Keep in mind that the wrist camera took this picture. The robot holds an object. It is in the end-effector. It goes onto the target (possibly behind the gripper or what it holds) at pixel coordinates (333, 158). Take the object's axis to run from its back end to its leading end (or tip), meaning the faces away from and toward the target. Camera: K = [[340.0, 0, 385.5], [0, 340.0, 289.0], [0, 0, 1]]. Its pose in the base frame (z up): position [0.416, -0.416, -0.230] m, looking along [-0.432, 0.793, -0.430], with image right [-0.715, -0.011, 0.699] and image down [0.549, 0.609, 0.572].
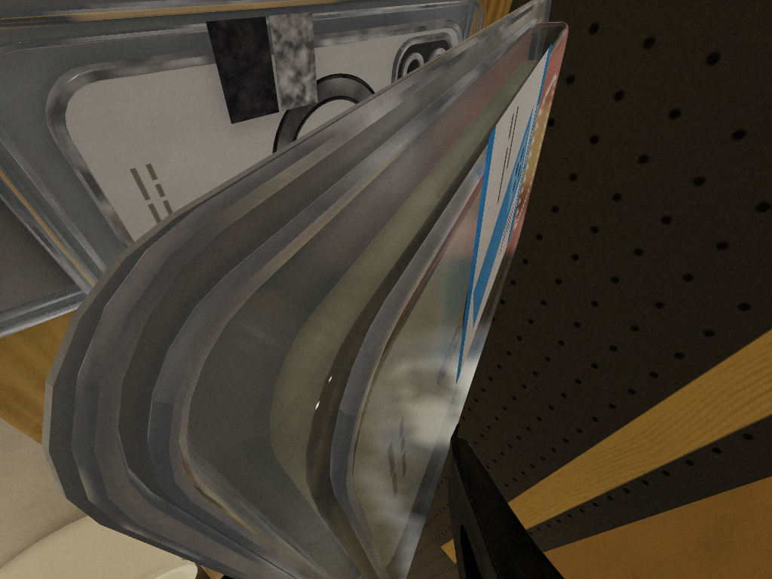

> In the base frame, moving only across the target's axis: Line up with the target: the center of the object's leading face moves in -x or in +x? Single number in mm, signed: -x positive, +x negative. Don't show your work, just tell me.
-9.1
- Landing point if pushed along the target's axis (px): [351, 151]
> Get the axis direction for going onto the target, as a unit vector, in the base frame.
[0.00, 0.00, -1.00]
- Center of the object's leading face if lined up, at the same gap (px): [452, 234]
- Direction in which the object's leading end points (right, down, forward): [-0.90, -0.25, 0.36]
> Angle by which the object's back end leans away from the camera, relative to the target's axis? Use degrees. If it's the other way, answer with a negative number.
9.3
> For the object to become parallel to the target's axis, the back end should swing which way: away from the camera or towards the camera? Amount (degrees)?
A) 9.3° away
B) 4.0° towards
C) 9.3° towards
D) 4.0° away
C
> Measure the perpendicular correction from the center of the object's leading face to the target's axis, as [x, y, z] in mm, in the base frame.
[9.1, -0.8, 0.0]
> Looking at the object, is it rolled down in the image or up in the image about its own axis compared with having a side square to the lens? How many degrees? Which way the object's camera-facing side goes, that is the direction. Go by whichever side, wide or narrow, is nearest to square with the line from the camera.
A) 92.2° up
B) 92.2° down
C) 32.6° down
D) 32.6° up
C
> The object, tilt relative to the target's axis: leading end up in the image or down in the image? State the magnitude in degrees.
20.3° down
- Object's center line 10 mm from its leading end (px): [499, 229]
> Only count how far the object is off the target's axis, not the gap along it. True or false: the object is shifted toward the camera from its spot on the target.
False
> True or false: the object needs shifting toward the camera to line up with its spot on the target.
True
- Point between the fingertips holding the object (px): [391, 453]
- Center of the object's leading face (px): [469, 223]
